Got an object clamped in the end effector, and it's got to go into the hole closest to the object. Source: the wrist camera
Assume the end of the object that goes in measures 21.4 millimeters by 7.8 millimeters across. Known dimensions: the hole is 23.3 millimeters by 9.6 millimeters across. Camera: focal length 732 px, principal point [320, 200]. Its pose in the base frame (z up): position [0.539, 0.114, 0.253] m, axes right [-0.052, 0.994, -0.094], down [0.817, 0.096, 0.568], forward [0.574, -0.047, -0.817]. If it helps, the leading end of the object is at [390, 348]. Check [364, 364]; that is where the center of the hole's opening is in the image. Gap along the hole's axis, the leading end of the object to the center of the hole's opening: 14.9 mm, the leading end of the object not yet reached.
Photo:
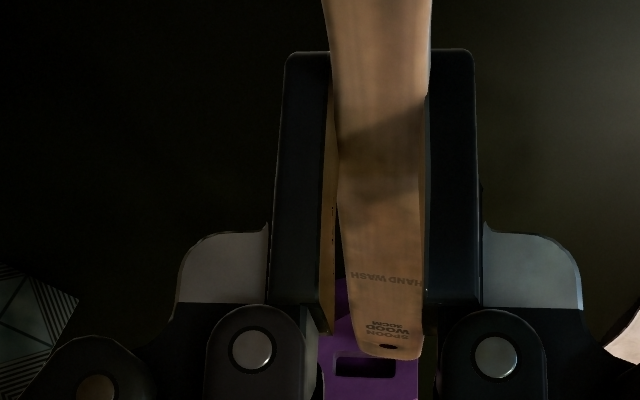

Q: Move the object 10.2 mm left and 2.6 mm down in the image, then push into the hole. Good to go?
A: Not yet. Roll the object 6 degrees counterclockwise, as seen from its back end. Then make that move, and slide it straight in.
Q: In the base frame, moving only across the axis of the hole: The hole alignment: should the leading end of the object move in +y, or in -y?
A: -y
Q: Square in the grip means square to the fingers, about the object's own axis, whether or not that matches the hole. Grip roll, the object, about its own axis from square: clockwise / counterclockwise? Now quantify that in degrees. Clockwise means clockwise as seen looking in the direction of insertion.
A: clockwise, 6 degrees
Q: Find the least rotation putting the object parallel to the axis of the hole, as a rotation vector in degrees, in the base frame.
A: [0, 1, 1]
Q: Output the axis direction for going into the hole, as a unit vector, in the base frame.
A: [0.84, 0.10, -0.54]
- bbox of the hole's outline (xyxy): [332, 350, 395, 378]
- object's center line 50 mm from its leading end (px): [388, 312]
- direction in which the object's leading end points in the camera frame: [0.10, 0.39, 0.91]
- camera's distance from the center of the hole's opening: 27.8 cm
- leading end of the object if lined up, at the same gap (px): [361, 356]
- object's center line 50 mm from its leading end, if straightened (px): [386, 313]
